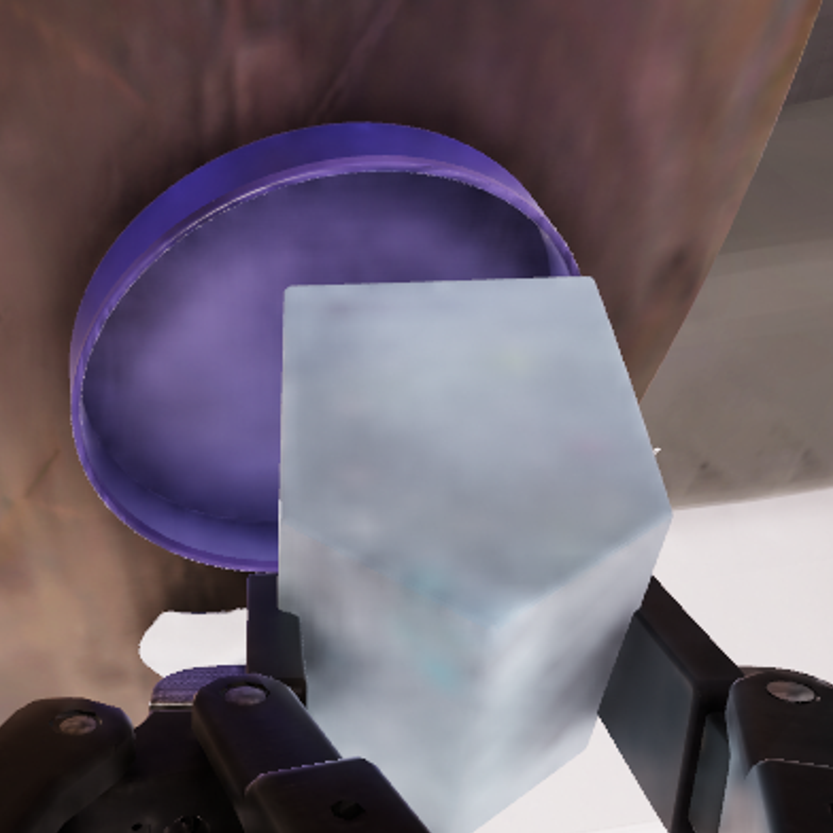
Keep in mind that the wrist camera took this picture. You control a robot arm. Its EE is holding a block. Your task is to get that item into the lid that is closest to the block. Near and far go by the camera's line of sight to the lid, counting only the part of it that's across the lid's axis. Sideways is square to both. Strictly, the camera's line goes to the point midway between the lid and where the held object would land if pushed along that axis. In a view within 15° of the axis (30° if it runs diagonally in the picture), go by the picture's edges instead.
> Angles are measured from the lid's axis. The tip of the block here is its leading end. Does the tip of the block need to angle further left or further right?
Further left
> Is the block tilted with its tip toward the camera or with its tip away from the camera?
It's tilted 6° with its tip away from the camera.
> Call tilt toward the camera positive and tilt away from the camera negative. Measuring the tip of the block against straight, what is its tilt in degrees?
-6°
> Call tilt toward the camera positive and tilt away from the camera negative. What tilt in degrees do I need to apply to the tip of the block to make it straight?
+6°
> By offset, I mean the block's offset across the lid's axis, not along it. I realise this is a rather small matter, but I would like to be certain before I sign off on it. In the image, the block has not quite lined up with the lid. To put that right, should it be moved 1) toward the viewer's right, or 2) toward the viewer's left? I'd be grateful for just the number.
2
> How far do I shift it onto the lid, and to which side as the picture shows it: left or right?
15 mm to the left
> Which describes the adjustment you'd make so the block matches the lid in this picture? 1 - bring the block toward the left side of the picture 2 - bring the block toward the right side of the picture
1
